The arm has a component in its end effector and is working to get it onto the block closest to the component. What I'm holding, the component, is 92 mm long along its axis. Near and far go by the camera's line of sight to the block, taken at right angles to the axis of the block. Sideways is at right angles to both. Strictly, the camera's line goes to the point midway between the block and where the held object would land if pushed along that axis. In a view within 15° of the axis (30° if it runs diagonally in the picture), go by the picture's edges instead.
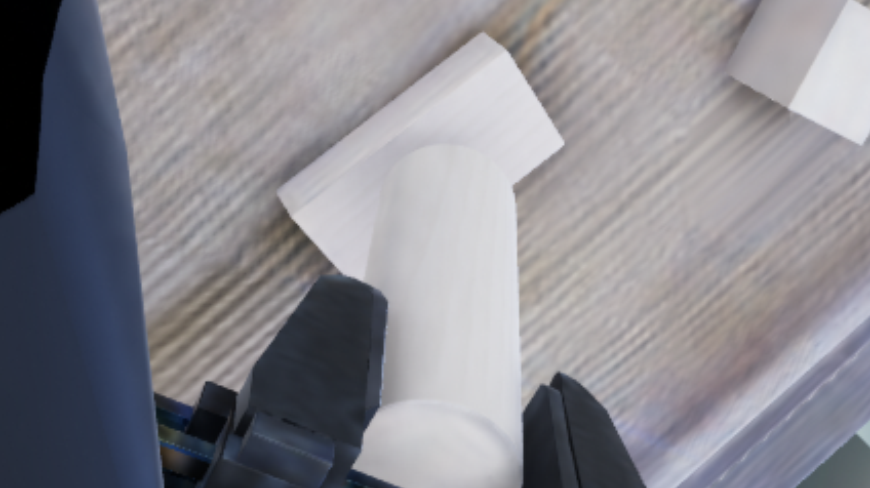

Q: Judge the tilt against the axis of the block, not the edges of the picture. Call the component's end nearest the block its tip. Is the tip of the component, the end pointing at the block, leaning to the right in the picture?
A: Yes
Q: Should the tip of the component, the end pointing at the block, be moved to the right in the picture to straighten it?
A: No
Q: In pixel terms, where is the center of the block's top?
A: [434, 179]
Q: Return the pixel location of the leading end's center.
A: [447, 207]
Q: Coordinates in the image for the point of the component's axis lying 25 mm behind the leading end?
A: [443, 263]
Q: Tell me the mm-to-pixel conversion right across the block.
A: 4.4
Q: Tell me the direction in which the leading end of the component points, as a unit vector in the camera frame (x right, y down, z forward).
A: [-0.07, -0.56, 0.82]
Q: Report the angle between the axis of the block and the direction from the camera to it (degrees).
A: 30 deg
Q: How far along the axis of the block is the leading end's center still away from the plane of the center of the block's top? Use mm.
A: 15 mm
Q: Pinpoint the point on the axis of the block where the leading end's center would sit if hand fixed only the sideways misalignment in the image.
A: [457, 204]
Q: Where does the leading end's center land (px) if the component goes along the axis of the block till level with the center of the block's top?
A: [425, 181]
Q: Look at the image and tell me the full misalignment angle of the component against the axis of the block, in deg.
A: 23 deg
